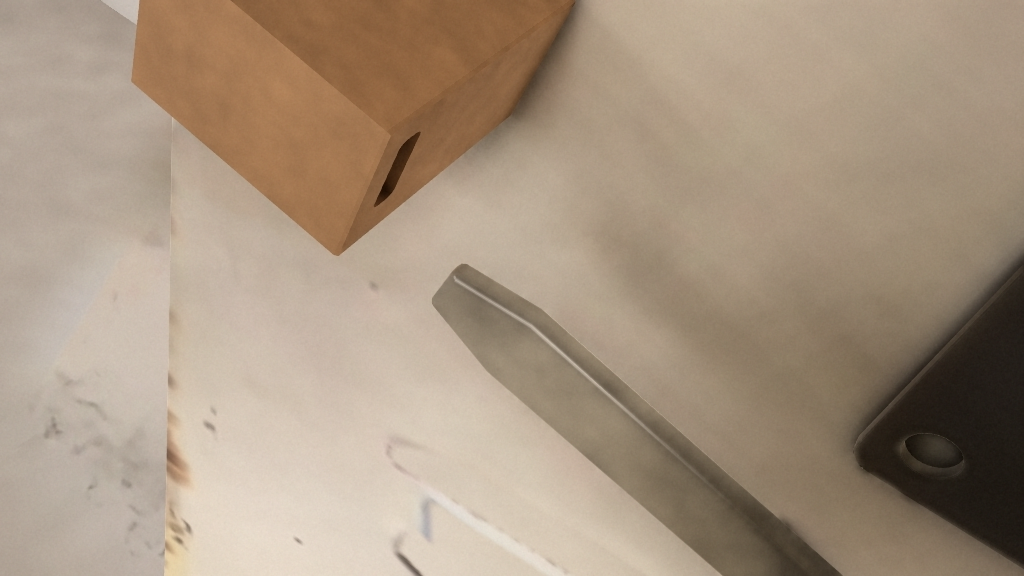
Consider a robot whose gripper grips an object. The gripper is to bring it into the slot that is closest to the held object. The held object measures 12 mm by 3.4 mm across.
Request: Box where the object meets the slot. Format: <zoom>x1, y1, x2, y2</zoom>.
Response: <zoom>190, 20, 690, 520</zoom>
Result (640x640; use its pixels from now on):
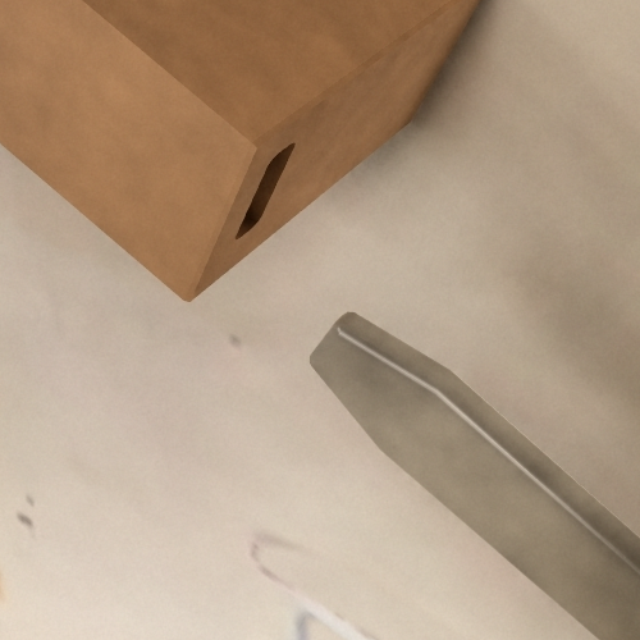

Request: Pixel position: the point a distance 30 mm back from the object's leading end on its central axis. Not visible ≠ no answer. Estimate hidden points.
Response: (573, 549)

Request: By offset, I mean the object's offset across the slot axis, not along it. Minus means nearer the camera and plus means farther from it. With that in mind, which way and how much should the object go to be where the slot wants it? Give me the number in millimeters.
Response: +3.1 mm

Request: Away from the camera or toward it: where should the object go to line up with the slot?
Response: Away from it

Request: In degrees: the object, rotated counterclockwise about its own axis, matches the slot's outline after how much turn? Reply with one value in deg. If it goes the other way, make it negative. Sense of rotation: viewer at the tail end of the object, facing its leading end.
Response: 4

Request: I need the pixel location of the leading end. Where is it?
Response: (326, 333)

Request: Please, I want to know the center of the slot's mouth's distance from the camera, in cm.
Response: 11.2 cm

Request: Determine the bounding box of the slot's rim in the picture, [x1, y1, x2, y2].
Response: [235, 142, 294, 239]

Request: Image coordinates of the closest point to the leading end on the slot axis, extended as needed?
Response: (373, 284)

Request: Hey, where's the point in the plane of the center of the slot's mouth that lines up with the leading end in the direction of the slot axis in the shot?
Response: (214, 238)

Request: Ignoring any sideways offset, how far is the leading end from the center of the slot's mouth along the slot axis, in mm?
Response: 13.6 mm

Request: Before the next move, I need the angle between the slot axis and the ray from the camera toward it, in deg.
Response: 76 deg

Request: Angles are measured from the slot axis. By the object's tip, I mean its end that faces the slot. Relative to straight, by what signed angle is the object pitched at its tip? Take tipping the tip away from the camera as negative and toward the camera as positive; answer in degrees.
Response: +4°

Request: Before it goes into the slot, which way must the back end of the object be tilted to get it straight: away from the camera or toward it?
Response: The back end must be tilted 4° toward the camera.

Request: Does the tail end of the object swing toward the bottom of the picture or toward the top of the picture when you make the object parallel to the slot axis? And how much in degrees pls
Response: Up, 1 deg

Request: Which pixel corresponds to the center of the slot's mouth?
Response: (264, 192)

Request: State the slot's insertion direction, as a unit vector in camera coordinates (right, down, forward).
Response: [-0.76, -0.64, 0.06]
